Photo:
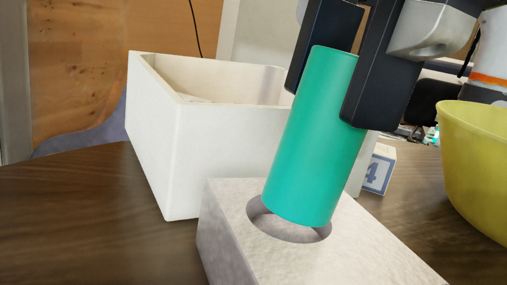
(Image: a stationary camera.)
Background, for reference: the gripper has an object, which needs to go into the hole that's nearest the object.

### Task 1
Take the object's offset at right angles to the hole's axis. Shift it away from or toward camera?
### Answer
Toward

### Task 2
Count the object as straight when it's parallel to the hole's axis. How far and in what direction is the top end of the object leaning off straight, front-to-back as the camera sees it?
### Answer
7° away from the camera

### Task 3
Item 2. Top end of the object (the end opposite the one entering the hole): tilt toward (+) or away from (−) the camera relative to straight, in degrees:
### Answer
-7°

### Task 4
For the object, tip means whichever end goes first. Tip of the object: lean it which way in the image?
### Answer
Right

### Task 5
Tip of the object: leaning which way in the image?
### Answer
Left

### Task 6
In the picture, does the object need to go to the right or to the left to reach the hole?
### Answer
It needs to go to the left.
